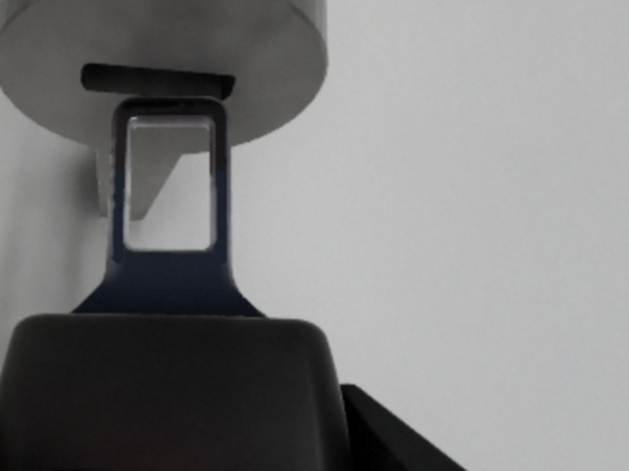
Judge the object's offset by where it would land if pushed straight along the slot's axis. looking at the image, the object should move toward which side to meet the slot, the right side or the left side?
the left side
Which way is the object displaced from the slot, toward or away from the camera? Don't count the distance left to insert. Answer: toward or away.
away
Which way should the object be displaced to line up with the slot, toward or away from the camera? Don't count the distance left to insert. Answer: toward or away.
toward
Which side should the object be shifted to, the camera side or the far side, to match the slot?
The camera side, 3 mm.
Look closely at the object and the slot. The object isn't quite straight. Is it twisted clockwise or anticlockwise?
anticlockwise
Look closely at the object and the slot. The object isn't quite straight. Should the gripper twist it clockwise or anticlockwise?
clockwise
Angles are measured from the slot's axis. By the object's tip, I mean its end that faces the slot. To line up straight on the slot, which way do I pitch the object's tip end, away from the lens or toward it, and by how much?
Toward the lens, 3°
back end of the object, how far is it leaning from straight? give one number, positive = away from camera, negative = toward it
-3°
